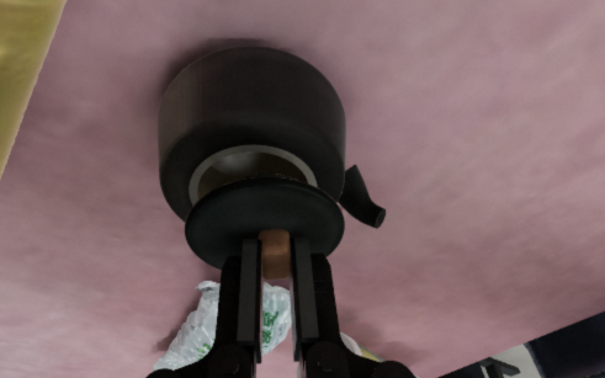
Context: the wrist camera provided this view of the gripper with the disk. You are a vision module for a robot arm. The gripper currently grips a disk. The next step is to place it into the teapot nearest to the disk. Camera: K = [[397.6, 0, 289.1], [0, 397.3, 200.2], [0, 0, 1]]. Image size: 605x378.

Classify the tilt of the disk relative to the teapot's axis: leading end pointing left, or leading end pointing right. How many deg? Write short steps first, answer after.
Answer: Leading end at (265, 209)
20 mm back along its center line: (266, 251)
If it were straight, that would be at (266, 250)
The difference has a component of 0.4 px right
At about 2.73 px/mm, that's 0.4 / 2.73 = 0.1 mm
Its rear end leans asin(0.1 / 20) = 0° that way
Final answer: 0°

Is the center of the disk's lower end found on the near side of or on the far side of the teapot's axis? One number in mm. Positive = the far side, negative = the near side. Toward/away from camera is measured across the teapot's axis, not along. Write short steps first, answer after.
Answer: Leading end at (265, 209), teapot at (254, 195)
Gap along the axis ≈ 20.0 mm
Pushed straight in, it lands at (264, 175)
Its miss has a component of 19.3 px to the near side
Scale that way ≈ 1.61 px/mm
Offset = 19.3 / 1.61 = 12.0 mm
Final answer: -12.0

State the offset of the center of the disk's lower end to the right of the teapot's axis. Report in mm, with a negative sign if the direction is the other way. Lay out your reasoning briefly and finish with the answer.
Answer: Leading end at (265, 209), teapot at (254, 195)
Gap along the axis ≈ 20.0 mm
Pushed straight in, it lands at (264, 175)
Its miss has a component of 10.3 px right
Scale that way ≈ 2.25 px/mm
Offset = 10.3 / 2.25 = 4.6 mm
Final answer: 4.6
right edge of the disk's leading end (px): (317, 208)
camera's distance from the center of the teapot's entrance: 18.2 cm
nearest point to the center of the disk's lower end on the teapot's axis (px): (254, 229)
